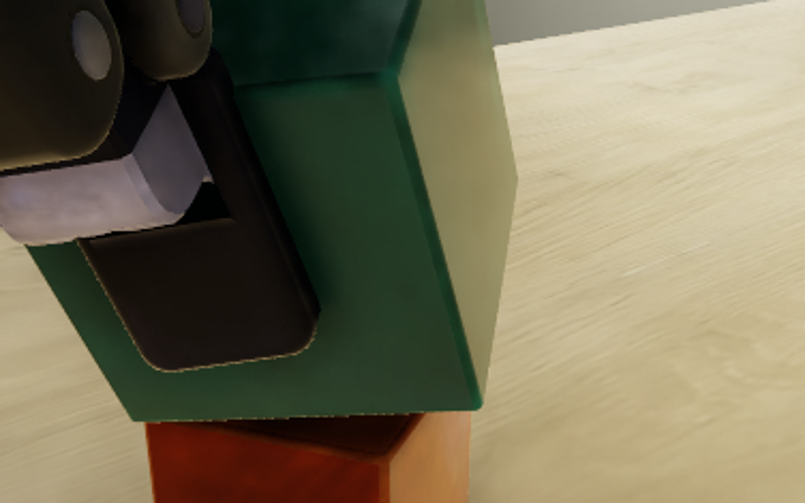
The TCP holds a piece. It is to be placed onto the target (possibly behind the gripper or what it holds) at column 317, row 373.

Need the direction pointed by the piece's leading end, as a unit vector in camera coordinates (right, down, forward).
[0.19, 0.70, 0.68]
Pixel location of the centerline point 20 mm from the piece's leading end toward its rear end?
(299, 187)
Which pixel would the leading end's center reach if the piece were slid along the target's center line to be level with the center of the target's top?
(342, 373)
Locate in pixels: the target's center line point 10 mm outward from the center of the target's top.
(314, 314)
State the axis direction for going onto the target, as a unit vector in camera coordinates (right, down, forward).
[-0.01, 0.90, 0.43]
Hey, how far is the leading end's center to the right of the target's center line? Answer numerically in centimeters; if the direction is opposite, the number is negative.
0.38
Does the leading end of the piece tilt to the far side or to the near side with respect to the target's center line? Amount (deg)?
16.9° to the far side
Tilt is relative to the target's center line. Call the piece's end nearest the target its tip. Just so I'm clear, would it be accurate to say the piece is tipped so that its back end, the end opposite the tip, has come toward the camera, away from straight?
Yes
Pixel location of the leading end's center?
(339, 294)
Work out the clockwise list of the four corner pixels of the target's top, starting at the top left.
(136, 411), (263, 308), (475, 340), (387, 458)
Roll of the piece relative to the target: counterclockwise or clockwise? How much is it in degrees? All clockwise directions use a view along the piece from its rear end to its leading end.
9.1° counterclockwise
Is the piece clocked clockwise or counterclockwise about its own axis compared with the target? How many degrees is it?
9.1° counterclockwise
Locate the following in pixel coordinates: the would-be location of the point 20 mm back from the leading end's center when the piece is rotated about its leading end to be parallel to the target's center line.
(334, 164)
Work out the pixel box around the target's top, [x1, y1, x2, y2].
[136, 308, 475, 458]
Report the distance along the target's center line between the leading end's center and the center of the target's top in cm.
1.34 cm
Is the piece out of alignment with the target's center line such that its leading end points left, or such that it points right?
Right
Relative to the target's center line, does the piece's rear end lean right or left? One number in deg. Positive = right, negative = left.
-14.1
